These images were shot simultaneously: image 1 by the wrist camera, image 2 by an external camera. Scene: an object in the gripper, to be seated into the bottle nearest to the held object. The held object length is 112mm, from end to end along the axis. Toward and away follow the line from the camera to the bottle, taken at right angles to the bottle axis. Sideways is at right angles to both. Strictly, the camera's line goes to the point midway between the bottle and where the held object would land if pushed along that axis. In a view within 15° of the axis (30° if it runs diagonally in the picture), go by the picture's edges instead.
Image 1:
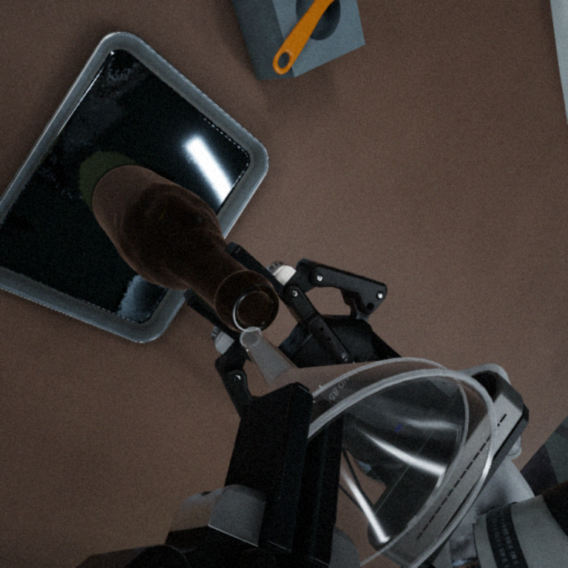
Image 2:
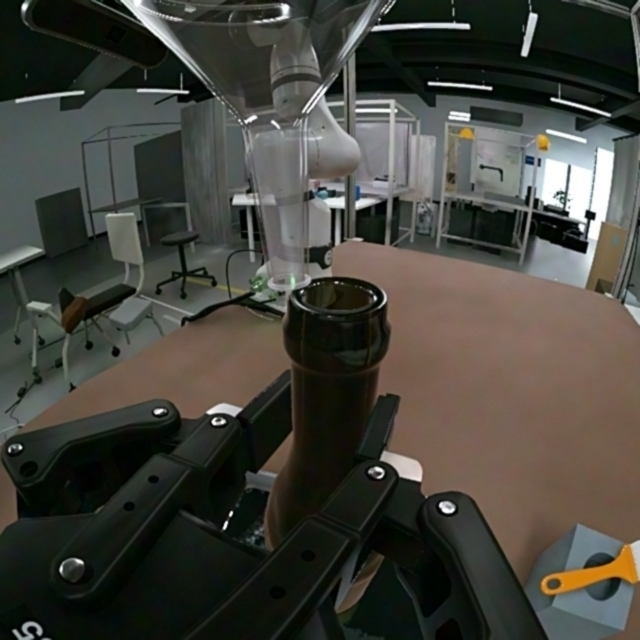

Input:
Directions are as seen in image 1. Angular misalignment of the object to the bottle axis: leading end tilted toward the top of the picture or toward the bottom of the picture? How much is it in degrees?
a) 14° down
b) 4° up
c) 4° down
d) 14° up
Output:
b
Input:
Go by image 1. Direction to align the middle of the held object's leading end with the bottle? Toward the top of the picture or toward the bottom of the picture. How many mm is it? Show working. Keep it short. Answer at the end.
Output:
Leading end at (250, 336), bottle at (255, 309)
Gap along the axis ≈ 3.6 mm
Pushed straight in, it lands at (247, 333)
Its miss has a component of 23.0 px toward the bottom of the picture
Scale that way ≈ 1.93 px/mm
Offset = 23.0 / 1.93 = 11.9 mm
So: up, 11.9 mm
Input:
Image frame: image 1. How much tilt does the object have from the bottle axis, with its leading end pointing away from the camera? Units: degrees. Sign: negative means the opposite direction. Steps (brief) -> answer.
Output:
Leading end at (250, 336)
50 mm back along its center line: (293, 392)
If it were straight, that would be at (300, 387)
The difference has a component of 1.2 px nearer to the camera
At about 1.64 px/mm, that's 1.2 / 1.64 = 0.7 mm
Its rear end leans asin(0.7 / 50) = 1° that way, so its leading end points further from the camera
So: 1
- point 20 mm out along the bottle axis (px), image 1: (274, 325)
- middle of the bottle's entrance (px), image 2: (337, 294)
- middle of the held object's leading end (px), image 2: (289, 284)
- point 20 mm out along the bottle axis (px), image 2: (339, 225)
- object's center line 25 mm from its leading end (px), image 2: (280, 194)
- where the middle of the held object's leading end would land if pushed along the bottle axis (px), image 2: (290, 295)
